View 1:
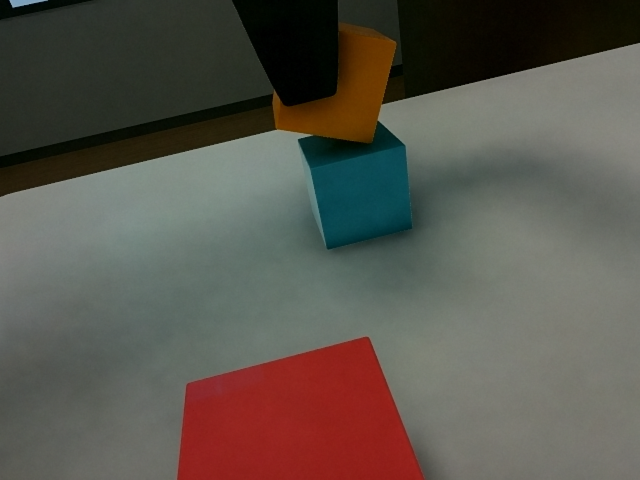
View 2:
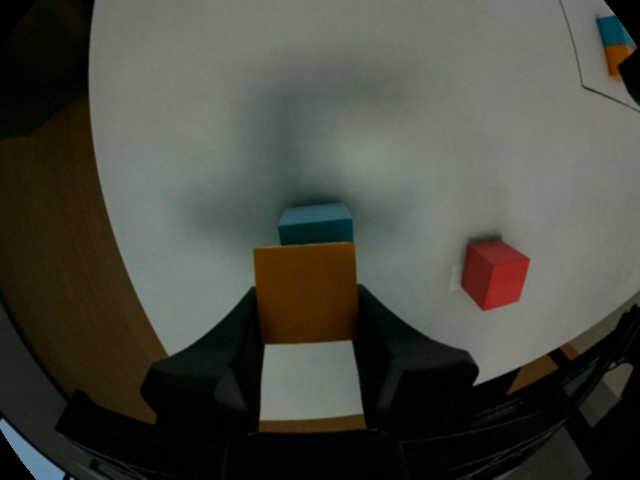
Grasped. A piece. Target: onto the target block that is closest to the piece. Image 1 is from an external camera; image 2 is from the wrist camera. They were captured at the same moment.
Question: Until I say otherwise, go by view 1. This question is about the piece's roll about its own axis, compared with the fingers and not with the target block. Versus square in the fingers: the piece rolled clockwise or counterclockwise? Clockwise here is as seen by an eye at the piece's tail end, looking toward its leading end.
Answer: Counterclockwise
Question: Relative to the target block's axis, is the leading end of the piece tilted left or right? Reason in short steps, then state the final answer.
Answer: Leading end at (318, 122)
10 mm back along its center line: (323, 100)
If it were straight, that would be at (314, 100)
The difference has a component of 8.4 px right
At about 2.32 px/mm, that's 8.4 / 2.32 = 3.6 mm
Its tail end leans asin(3.6 / 10) = 21° that way, so its leading end points left
So: Left
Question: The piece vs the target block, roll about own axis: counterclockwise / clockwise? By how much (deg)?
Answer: Clockwise, 3°
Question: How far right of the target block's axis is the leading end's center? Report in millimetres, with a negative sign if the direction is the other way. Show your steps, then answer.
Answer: Leading end at (318, 122), target block at (347, 141)
Gap along the axis ≈ 8.8 mm
Pushed straight on, it lands at (322, 141)
Its miss has a component of 24.4 px left
Scale that way ≈ 2.25 px/mm
Offset = 24.4 / 2.25 = 10.8 mm
So: -10.8
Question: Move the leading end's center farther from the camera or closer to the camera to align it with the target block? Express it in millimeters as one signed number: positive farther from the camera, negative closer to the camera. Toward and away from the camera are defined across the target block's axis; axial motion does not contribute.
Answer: -5.3
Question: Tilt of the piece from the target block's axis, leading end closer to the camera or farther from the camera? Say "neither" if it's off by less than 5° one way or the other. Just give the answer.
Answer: neither
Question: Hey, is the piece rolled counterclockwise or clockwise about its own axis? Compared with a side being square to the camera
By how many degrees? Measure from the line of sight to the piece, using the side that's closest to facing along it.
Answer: Counterclockwise, 10°
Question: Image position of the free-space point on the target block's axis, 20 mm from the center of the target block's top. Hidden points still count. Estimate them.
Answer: (339, 95)
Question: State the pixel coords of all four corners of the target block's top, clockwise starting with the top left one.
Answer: (296, 138), (378, 118), (406, 144), (309, 168)
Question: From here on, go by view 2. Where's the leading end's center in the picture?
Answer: (308, 281)
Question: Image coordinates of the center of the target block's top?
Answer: (318, 256)
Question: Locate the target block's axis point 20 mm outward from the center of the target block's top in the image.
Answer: (319, 273)
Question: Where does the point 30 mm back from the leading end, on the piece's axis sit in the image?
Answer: (307, 291)
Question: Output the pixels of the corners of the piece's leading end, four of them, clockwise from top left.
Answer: (269, 246), (343, 242), (346, 314), (274, 317)
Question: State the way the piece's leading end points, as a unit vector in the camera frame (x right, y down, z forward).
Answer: [-0.03, 0.01, 1.00]
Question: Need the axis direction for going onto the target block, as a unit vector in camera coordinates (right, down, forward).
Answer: [-0.03, -0.35, 0.93]
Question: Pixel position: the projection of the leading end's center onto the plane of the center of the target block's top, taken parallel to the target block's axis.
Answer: (308, 273)
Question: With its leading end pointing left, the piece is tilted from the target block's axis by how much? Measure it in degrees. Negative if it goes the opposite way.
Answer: 0
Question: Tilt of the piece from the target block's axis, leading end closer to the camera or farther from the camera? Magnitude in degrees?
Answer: Farther, 21°
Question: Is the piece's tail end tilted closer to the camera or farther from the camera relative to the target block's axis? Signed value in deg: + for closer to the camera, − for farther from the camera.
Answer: 21
